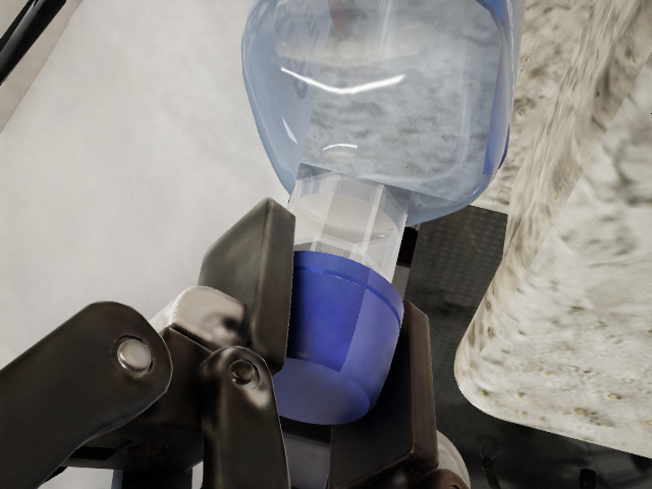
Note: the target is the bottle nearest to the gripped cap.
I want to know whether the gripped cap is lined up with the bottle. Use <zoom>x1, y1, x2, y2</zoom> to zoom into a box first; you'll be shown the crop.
<zoom>180, 190, 440, 450</zoom>
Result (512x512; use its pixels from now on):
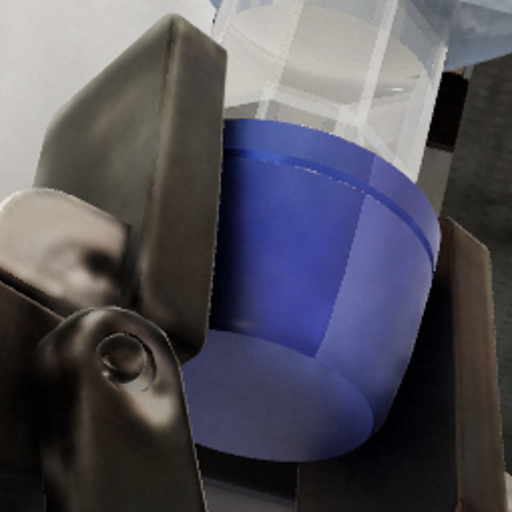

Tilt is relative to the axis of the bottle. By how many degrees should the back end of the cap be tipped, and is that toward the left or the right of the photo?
1.8°, toward the left.

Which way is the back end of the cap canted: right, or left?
It's canted right.
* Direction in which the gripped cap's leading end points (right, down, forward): [0.20, -0.77, 0.60]

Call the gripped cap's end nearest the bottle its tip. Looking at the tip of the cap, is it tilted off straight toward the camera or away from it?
Away

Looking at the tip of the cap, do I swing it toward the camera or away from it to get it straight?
Toward
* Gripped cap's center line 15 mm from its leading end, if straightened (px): (248, 339)
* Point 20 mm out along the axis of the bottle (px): (241, 340)
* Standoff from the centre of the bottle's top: 4.8 mm
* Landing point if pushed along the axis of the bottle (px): (297, 170)
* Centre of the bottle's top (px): (292, 168)
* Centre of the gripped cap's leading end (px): (286, 208)
